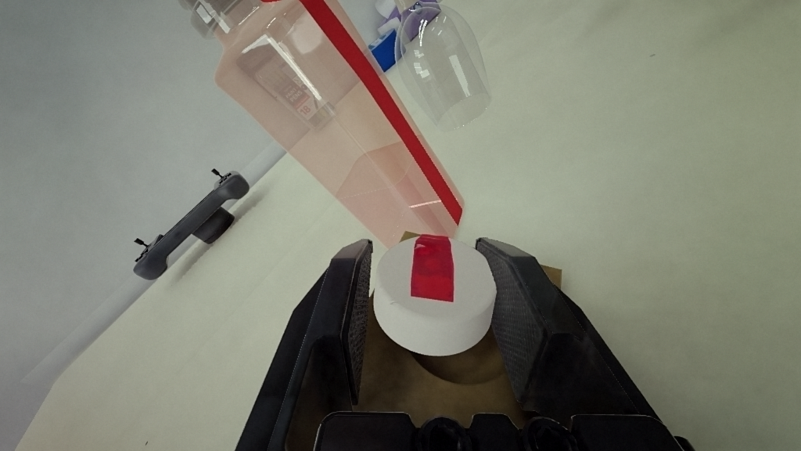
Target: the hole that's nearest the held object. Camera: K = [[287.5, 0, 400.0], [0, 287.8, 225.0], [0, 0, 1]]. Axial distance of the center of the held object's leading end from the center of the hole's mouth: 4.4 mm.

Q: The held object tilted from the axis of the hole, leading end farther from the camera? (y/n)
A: no

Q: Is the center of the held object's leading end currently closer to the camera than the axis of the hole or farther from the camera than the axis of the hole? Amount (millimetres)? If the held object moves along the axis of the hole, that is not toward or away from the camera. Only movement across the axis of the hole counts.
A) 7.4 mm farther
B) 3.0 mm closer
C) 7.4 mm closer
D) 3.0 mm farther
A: D

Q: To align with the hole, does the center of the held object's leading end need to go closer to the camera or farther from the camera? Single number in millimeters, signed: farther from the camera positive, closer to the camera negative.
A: -3.0

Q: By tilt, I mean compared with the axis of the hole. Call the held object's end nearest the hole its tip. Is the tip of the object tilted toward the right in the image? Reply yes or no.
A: no

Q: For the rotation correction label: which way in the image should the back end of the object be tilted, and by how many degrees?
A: Left, 4°

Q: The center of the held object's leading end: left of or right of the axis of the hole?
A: left

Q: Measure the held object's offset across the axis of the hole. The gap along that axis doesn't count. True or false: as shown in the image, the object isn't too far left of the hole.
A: False
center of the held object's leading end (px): [432, 300]
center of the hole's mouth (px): [460, 317]
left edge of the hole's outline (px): [400, 311]
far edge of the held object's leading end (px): [435, 261]
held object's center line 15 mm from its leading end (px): [436, 269]
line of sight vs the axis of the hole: 26 deg
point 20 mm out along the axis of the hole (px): [464, 286]
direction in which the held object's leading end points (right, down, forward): [-0.01, 0.81, 0.58]
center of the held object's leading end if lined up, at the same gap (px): [461, 311]
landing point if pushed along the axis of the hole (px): [432, 306]
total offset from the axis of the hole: 10.2 mm
